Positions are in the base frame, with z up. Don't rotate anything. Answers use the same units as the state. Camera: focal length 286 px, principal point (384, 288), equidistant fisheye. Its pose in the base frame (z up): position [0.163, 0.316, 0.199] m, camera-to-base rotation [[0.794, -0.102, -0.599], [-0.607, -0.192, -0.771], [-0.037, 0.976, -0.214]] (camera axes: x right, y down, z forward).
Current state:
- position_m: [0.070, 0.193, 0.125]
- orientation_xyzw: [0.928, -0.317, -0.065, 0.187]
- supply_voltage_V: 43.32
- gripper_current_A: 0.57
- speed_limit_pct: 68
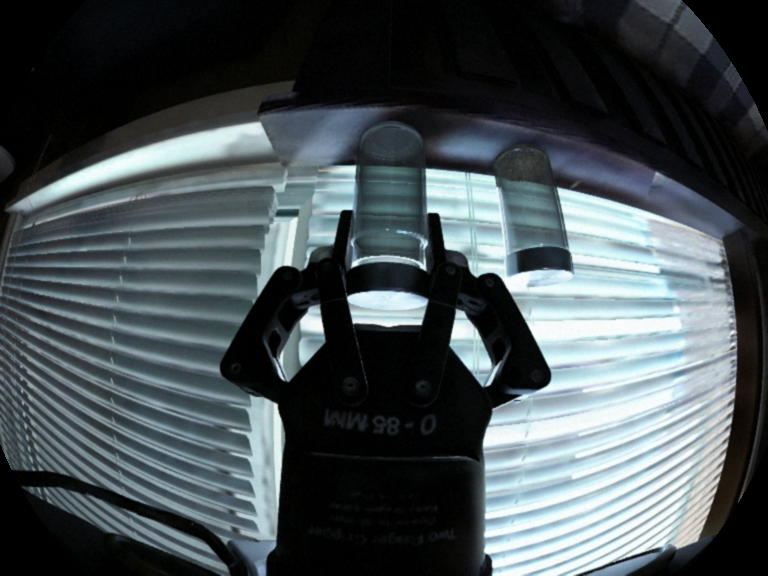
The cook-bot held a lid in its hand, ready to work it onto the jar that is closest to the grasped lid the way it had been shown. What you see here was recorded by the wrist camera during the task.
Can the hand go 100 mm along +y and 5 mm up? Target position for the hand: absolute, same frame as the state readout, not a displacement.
[0.070, 0.293, 0.130]
